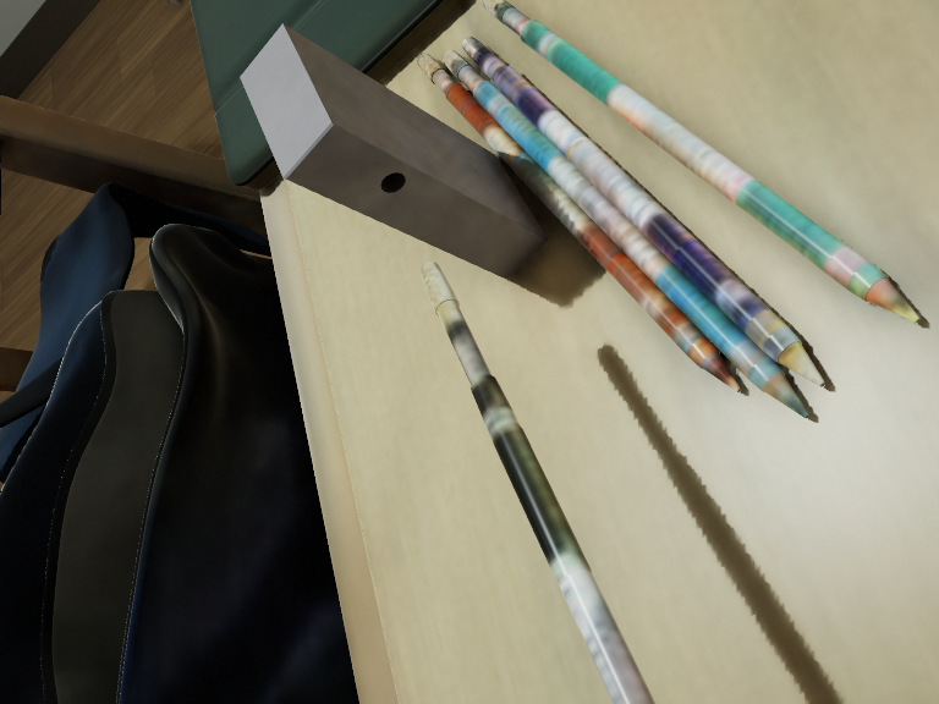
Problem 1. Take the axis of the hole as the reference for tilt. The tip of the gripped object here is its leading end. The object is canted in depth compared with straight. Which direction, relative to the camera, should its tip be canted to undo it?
Toward the camera
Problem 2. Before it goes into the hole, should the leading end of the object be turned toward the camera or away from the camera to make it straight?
toward
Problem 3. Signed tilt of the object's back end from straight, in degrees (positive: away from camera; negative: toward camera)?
-3°
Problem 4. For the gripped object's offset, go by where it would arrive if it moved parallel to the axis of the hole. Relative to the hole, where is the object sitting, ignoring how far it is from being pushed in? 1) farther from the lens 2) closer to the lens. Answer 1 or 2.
1
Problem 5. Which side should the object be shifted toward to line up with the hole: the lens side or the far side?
the lens side
